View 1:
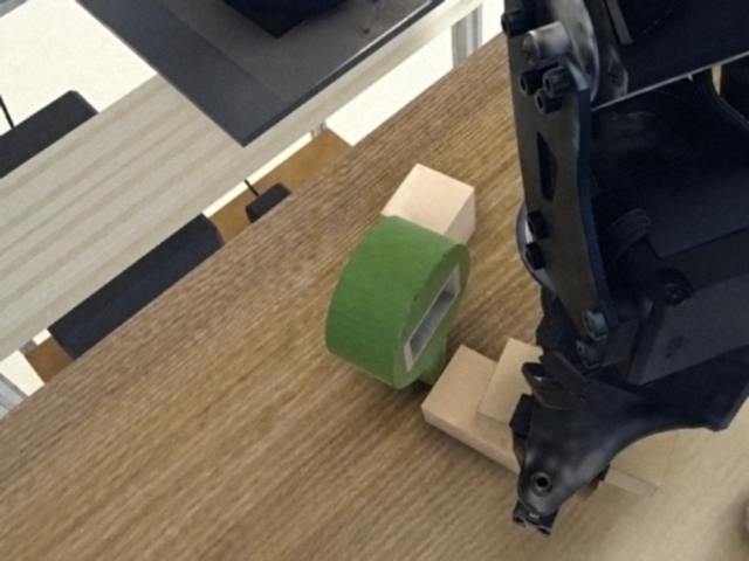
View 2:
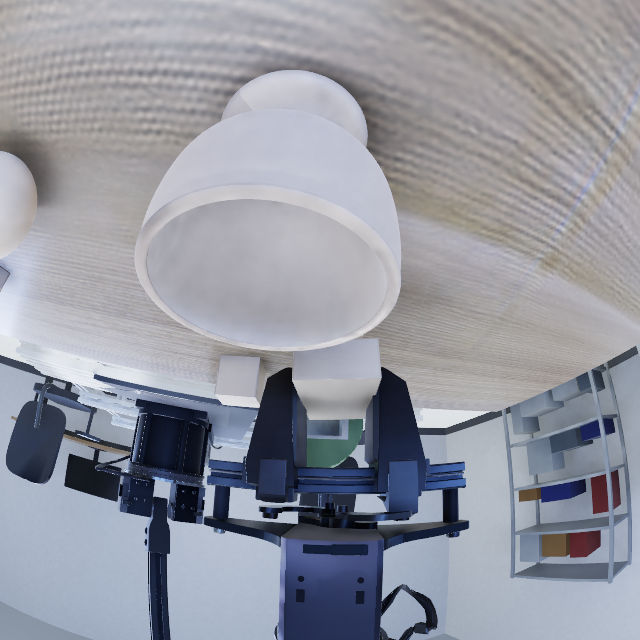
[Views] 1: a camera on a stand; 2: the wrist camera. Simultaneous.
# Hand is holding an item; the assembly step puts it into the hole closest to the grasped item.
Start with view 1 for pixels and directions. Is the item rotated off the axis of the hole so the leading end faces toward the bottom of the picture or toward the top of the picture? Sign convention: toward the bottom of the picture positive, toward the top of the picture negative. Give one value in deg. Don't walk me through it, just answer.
5

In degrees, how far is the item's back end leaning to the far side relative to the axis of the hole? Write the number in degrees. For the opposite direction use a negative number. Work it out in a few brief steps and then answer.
If it were straight, the item would be seen about 80° from end-on
It's seen about 82° from end-on
Its back end leans 82 - 80 = 2° to the far side, so its leading end points to the near side
Final answer: 2

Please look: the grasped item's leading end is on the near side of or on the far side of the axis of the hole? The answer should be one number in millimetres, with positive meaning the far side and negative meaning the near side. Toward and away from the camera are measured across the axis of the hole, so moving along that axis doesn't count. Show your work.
Leading end at (492, 382), hole at (433, 317)
Gap along the axis ≈ 29.1 mm
Pushed straight in, it lands at (418, 345)
Its miss has a component of 1.6 px to the near side
Scale that way ≈ 0.78 px/mm
Offset = 1.6 / 0.78 = 2.1 mm
Final answer: -2.1

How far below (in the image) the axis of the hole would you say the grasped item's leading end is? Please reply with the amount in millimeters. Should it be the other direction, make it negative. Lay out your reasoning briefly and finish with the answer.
Leading end at (492, 382), hole at (433, 317)
Gap along the axis ≈ 29.1 mm
Pushed straight in, it lands at (418, 345)
Its miss has a component of 31.7 px toward the bottom of the picture
Scale that way ≈ 2.84 px/mm
Offset = 31.7 / 2.84 = 11.2 mm
Final answer: 11.2
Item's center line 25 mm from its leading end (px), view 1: (563, 410)
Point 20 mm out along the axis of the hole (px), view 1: (483, 341)
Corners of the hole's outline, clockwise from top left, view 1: (453, 272), (455, 295), (412, 362), (409, 341)
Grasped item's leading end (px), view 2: (338, 405)
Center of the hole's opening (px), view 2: (315, 421)
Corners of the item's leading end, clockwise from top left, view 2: (309, 392), (366, 390), (368, 418), (308, 420)
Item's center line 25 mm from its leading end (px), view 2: (337, 390)
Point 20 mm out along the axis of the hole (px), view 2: (315, 413)
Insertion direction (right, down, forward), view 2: [-0.02, 0.50, 0.87]
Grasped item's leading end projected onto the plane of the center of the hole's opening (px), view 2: (334, 417)

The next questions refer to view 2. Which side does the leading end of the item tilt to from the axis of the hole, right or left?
Right

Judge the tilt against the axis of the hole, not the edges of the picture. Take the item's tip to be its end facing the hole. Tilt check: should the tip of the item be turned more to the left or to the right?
left

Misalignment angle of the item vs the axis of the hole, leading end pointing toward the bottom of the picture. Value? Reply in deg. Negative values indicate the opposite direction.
0

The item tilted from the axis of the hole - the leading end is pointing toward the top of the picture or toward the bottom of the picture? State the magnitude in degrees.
0°
